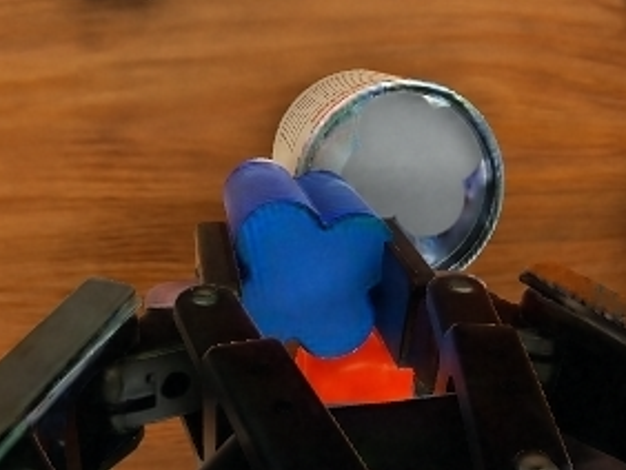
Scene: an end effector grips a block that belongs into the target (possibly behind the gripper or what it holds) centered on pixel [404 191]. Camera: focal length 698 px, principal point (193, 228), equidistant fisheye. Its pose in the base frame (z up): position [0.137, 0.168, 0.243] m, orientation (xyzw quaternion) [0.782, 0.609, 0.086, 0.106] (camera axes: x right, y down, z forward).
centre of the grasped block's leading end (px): (282, 227)
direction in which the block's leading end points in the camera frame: [-0.04, -0.32, 0.95]
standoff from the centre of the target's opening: 3 mm
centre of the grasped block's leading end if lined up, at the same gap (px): (406, 193)
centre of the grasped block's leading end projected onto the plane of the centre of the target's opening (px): (280, 224)

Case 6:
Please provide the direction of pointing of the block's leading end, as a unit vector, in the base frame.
[-0.06, -0.02, -1.00]

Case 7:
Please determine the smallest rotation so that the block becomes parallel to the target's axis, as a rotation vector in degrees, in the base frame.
[1, -3, 0]

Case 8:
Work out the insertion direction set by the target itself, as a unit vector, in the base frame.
[0.00, 0.00, -1.00]

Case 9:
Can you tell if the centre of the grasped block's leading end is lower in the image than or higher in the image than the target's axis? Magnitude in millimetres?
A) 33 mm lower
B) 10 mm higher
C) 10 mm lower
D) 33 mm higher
C

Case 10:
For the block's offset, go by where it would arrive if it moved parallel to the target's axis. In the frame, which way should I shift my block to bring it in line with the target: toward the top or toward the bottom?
top

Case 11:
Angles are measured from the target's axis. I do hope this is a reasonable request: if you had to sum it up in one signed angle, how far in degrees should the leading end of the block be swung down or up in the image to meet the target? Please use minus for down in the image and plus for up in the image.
-3°

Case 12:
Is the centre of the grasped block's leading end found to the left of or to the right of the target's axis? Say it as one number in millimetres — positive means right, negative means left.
-36

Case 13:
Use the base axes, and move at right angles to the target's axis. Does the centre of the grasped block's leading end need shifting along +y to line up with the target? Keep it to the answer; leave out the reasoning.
yes
